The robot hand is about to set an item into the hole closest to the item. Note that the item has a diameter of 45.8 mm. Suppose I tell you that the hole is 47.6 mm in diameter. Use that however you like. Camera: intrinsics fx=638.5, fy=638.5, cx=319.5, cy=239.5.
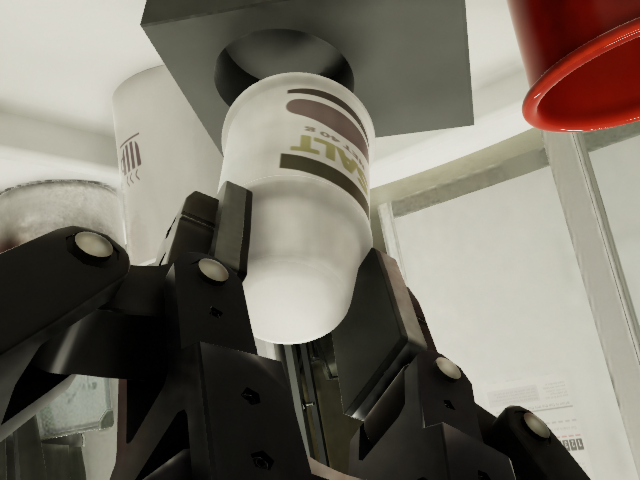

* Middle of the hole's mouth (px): [284, 83]
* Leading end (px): [298, 143]
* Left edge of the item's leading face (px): [222, 135]
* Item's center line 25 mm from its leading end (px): [294, 190]
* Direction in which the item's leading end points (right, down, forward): [0.02, -0.63, 0.77]
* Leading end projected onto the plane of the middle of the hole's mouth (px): [305, 63]
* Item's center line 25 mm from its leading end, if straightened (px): [293, 213]
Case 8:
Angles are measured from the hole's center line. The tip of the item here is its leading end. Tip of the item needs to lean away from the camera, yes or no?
No
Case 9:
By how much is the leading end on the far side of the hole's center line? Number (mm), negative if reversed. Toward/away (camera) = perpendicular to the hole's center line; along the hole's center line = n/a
-10.4
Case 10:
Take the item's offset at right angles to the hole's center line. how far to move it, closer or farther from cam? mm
farther, 10.4 mm
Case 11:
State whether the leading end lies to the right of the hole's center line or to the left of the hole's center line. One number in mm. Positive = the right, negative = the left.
6.3
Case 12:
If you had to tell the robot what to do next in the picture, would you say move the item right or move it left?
I'd say move it left.
